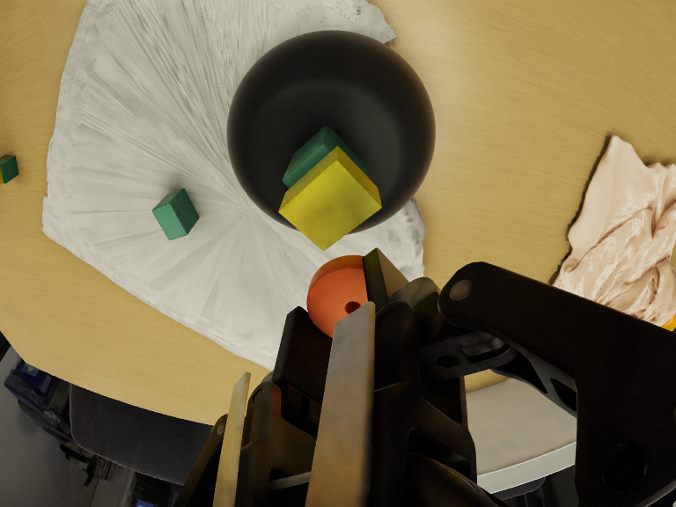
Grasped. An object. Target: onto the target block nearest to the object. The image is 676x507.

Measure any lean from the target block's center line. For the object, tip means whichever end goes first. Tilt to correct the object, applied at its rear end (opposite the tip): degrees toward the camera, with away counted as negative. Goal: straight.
-10°
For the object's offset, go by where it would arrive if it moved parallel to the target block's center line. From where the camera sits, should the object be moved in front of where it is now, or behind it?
in front
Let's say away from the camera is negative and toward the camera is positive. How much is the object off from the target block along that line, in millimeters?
-24.0 mm
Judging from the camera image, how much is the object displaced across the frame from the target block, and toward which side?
10.6 mm toward the right
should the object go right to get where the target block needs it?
no
